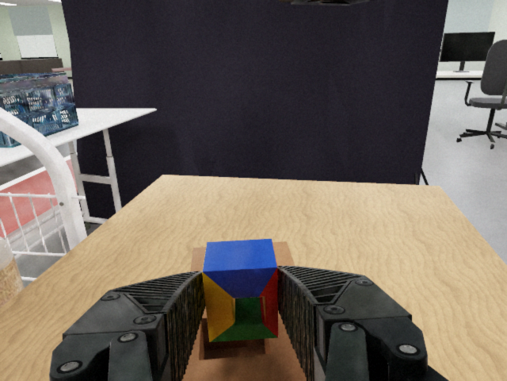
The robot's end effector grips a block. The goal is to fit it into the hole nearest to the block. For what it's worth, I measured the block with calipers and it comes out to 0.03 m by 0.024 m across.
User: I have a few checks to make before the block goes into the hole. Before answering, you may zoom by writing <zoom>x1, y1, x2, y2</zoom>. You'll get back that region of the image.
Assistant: <zoom>160, 181, 360, 381</zoom>
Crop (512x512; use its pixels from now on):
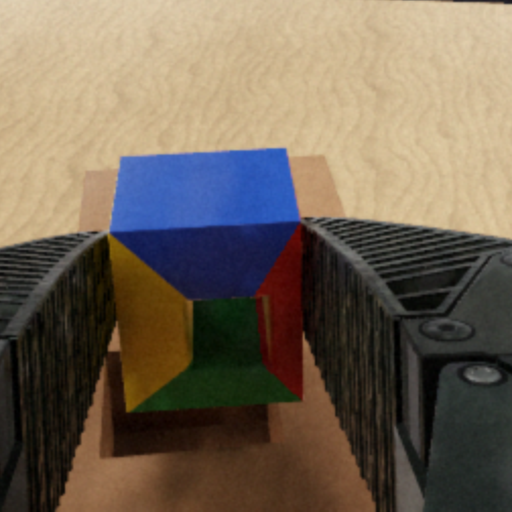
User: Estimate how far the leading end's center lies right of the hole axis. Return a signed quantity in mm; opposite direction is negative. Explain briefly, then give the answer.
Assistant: Leading end at (214, 358), hole at (189, 393)
Gap along the axis ≈ 8.7 mm
Pushed straight in, it lands at (215, 395)
Its miss has a component of 25.9 px right
Scale that way ≈ 5.41 px/mm
Offset = 25.9 / 5.41 = 4.8 mm
=> 4.8
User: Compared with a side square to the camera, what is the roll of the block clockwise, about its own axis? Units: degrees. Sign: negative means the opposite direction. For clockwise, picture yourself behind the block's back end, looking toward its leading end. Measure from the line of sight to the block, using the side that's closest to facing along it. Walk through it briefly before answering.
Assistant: Across its leading end, its midline runs from (131, 363) to (296, 353)
Square to the camera, that would run from (131, 365) to (296, 352)
So it's rolled about 1° clockwise
=> 1
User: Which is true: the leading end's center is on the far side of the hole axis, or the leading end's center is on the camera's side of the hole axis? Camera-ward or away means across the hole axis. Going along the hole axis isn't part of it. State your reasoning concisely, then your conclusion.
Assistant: Leading end at (214, 358), hole at (189, 393)
Gap along the axis ≈ 8.7 mm
Pushed straight in, it lands at (215, 395)
Its miss has a component of 3.6 px towards the camera
Scale that way ≈ 4.05 px/mm
Offset = 3.6 / 4.05 = 0.9 mm
=> camera's side
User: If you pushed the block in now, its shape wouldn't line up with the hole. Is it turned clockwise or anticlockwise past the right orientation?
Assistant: It's turned clockwise past it.
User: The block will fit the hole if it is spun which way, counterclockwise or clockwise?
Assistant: counterclockwise
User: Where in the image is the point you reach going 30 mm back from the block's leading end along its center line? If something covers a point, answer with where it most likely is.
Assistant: (205, 216)
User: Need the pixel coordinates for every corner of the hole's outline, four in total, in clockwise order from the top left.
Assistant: (105, 351), (266, 338), (285, 441), (99, 459)
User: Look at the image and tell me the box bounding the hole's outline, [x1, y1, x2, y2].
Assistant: [99, 338, 285, 459]
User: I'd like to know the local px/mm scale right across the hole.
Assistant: 5.4
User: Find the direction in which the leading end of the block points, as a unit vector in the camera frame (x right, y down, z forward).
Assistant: [0.04, 0.93, 0.36]
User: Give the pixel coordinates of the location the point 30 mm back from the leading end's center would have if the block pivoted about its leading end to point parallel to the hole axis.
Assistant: (208, 218)
